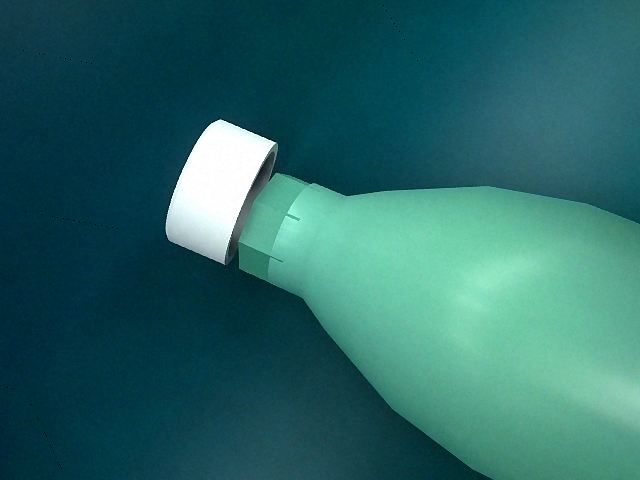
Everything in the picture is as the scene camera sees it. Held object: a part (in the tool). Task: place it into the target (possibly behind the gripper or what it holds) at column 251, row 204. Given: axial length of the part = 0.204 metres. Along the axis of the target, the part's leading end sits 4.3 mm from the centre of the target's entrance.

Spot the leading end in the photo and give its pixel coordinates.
(264, 221)

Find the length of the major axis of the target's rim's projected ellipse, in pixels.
115

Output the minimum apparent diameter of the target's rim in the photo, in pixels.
13

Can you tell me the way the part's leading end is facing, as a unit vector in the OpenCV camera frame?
[-0.89, -0.38, 0.25]

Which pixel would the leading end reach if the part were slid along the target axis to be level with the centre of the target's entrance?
(247, 214)

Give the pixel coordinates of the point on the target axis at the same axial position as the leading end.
(268, 211)

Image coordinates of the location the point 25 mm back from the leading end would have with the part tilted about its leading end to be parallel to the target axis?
(364, 263)

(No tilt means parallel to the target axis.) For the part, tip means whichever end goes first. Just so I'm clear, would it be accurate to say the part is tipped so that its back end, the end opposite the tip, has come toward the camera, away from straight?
Yes

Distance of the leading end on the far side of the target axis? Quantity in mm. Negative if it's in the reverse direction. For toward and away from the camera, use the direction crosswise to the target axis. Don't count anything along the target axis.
+0.3
